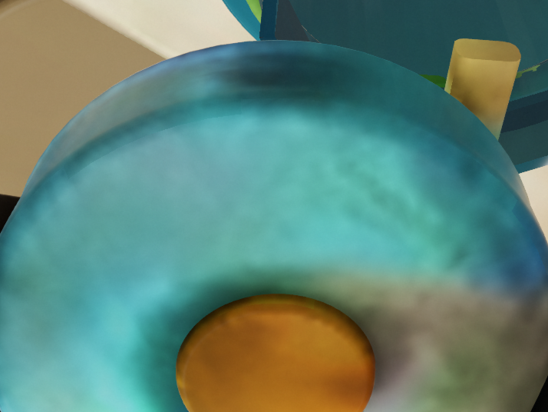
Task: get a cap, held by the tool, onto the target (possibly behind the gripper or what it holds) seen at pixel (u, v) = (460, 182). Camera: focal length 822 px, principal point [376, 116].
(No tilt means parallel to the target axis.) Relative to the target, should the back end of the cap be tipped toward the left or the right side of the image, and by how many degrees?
Toward the left side, 2 degrees
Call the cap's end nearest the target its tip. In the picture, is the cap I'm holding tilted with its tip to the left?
Yes
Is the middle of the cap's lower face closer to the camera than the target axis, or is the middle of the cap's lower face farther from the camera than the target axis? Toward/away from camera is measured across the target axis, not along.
Farther
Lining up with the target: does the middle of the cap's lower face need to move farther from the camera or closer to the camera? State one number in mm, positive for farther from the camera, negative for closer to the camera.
-1
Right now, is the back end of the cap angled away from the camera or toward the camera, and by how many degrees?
Toward the camera, 13 degrees
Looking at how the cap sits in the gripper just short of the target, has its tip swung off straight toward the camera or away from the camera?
Its tip has swung 13° away from the camera.
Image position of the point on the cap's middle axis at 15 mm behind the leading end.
[279, 353]
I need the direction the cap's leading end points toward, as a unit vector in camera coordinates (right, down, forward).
[-0.09, -0.44, 0.89]
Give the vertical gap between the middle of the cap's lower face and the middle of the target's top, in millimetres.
14
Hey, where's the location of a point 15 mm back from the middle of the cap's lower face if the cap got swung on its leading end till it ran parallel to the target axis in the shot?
[278, 372]
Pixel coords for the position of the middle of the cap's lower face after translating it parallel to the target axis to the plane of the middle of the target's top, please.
[284, 200]
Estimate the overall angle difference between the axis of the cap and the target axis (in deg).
13
